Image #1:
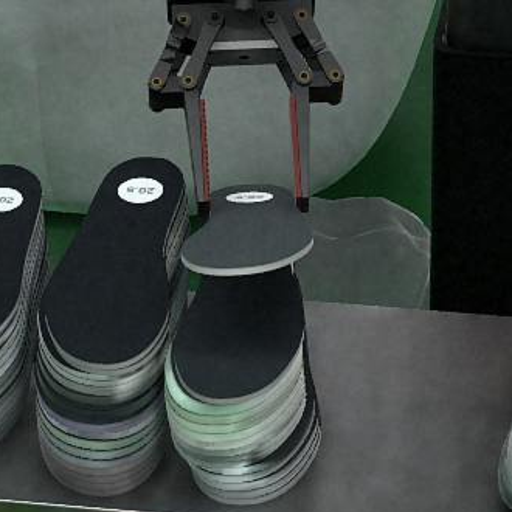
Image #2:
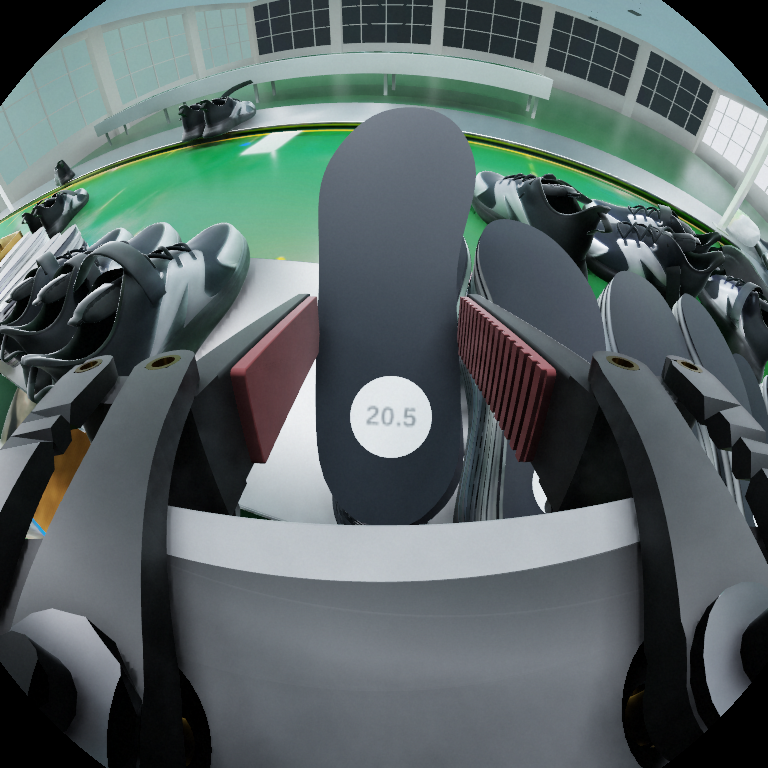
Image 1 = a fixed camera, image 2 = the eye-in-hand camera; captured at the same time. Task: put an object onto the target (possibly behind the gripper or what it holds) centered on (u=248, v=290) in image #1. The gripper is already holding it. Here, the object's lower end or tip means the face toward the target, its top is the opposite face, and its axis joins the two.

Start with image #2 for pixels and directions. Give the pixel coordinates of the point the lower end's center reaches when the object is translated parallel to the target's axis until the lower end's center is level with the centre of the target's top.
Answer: (386, 307)
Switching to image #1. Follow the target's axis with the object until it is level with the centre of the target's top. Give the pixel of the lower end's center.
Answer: (257, 285)
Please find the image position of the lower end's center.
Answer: (256, 230)
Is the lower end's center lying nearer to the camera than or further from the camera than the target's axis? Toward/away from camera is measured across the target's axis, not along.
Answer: Further
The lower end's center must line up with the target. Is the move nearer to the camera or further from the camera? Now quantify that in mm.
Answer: 5 mm nearer
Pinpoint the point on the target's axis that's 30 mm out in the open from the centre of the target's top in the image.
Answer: (246, 248)
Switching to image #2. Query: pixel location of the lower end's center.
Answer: (387, 246)
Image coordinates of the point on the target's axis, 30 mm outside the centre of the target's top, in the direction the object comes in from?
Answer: (400, 256)
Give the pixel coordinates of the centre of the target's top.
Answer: (398, 300)
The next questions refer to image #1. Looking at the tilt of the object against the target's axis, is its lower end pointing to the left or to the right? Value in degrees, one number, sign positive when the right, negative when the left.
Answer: 0.7
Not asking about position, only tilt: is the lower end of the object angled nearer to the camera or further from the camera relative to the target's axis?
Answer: Nearer
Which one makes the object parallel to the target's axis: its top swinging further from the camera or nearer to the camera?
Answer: Nearer
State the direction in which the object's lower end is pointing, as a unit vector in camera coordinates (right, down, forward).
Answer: [0.03, 0.97, 0.25]
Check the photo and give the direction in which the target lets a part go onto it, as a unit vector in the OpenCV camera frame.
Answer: [0.00, 0.83, 0.56]
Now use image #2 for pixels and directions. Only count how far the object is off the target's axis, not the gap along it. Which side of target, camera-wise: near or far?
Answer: Near.
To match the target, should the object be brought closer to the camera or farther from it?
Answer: Farther
